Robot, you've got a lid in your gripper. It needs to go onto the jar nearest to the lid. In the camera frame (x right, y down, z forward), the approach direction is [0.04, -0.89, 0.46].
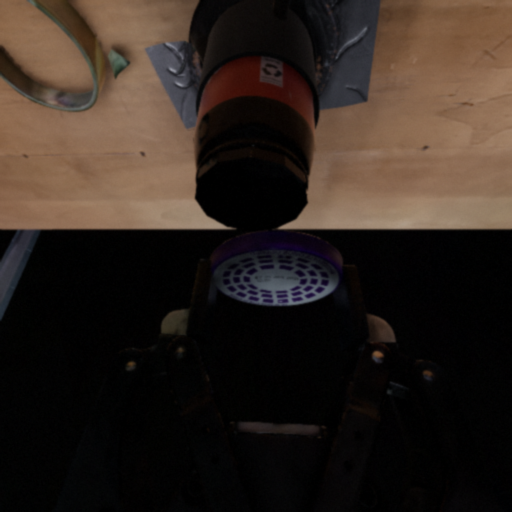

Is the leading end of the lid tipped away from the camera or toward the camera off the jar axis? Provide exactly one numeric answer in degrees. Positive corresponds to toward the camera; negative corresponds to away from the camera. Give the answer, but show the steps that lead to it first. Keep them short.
If it were straight, the lid would be seen about 65° from end-on
It's seen about 62° from end-on
Its back end leans 65 - 62 = 3° toward the camera, so its leading end points away from the camera
=> -3
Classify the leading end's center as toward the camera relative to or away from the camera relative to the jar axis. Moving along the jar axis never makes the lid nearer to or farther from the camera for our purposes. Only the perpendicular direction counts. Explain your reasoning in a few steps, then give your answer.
Leading end at (275, 268), jar at (251, 201)
Gap along the axis ≈ 33.8 mm
Pushed straight on, it lands at (275, 214)
Its miss has a component of 13.0 px away from the camera
Scale that way ≈ 1.11 px/mm
Offset = 13.0 / 1.11 = 11.7 mm
=> away
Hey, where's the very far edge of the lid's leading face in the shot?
(272, 293)
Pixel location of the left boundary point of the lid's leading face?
(210, 266)
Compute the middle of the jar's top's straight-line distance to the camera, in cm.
15.0 cm
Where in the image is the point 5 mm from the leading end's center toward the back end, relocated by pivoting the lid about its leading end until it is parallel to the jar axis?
(275, 277)
